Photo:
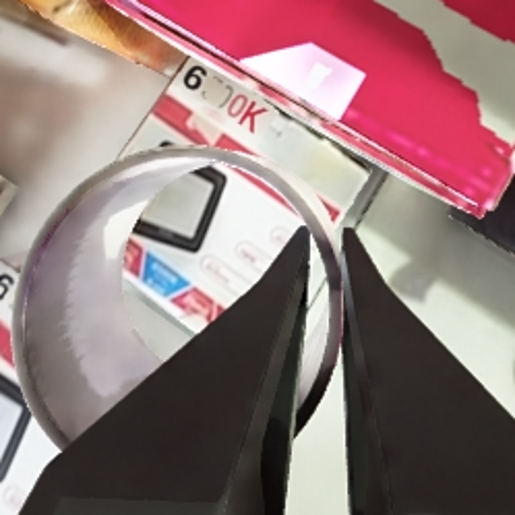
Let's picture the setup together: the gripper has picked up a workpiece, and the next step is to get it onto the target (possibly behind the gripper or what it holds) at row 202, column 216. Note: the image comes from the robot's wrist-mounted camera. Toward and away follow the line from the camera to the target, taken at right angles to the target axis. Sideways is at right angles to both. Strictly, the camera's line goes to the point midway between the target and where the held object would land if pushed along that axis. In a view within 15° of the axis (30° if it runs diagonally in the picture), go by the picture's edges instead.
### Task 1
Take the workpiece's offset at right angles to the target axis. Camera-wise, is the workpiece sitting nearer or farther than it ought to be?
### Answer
nearer

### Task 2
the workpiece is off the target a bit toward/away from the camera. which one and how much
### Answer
toward, 8 mm

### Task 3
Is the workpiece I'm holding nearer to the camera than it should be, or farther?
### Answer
It's nearer than it should be.

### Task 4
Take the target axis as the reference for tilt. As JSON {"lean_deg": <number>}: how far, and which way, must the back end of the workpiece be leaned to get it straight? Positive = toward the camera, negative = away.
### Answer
{"lean_deg": -2}

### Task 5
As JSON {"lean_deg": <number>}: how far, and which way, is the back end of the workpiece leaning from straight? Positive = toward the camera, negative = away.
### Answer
{"lean_deg": 2}

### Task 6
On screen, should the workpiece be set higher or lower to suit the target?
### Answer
higher

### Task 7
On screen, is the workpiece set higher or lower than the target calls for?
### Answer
lower

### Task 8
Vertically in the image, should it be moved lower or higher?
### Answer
Higher
